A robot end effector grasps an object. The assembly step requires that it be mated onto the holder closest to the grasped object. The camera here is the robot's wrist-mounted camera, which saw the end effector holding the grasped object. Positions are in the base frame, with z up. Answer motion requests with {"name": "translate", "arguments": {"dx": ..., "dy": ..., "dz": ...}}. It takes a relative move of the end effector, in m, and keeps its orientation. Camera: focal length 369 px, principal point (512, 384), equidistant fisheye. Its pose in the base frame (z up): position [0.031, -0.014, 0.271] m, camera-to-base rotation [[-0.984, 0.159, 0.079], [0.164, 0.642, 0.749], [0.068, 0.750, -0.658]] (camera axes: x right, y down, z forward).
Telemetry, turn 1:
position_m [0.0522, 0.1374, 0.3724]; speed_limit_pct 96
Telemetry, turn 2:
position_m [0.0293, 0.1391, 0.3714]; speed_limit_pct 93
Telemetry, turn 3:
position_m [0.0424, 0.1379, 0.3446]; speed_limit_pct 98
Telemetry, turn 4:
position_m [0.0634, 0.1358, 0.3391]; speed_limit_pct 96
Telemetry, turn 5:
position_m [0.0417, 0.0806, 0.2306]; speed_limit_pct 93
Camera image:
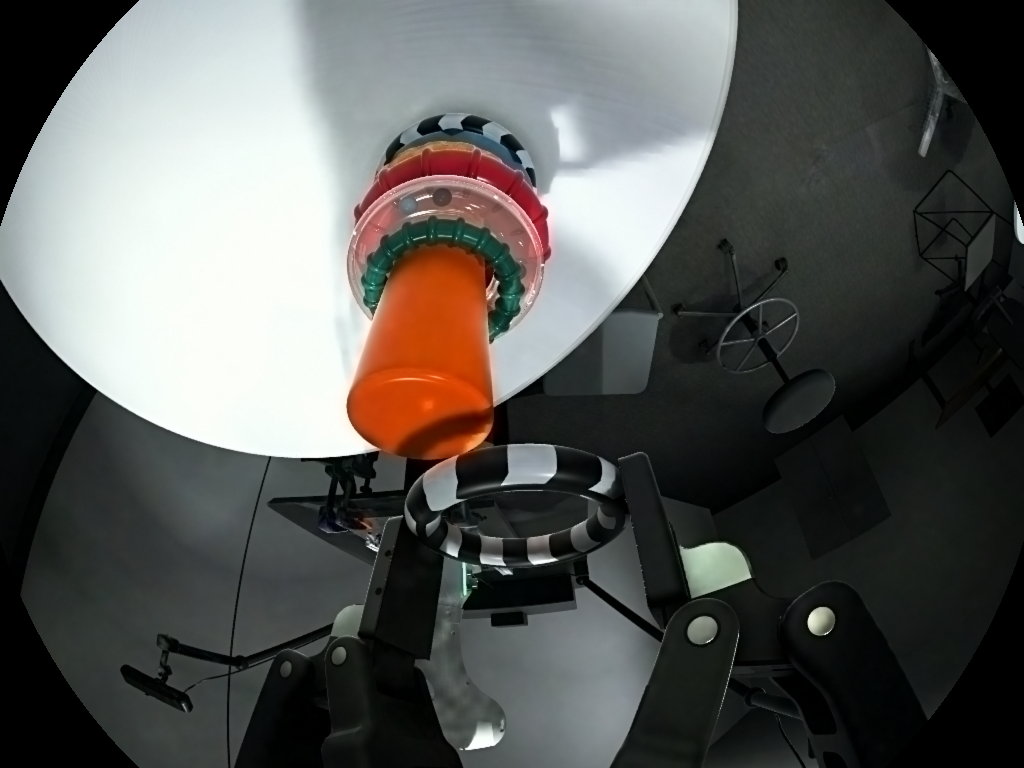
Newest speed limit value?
93%
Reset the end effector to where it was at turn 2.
{"name": "translate", "arguments": {"dx": -0.0124, "dy": 0.0585, "dz": 0.1408}}
